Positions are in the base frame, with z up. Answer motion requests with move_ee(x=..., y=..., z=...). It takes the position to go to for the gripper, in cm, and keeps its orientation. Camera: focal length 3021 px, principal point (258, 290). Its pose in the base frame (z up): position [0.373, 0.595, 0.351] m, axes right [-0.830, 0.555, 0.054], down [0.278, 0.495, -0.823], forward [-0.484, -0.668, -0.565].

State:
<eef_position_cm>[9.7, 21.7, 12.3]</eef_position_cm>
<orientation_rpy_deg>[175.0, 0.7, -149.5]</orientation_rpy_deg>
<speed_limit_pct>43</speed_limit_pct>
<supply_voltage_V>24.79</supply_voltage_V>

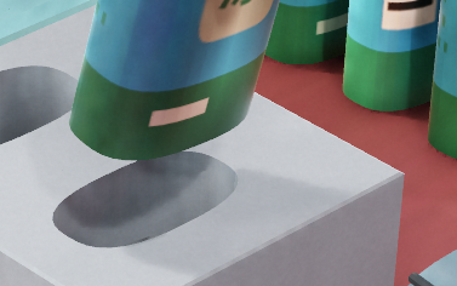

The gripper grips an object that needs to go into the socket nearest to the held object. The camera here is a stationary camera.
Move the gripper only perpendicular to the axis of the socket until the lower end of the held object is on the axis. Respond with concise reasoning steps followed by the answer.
Now at [9.7, 21.7, 12.3]
Move by [0.1, -0.3, 0.0]
x: 9.7 + 0.1 = 9.8
y: 21.7 - 0.3 = 21.4
z: 12.3 + 0.0 = 12.3
So: move_ee(x=9.8, y=21.4, z=12.3)
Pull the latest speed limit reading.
43%
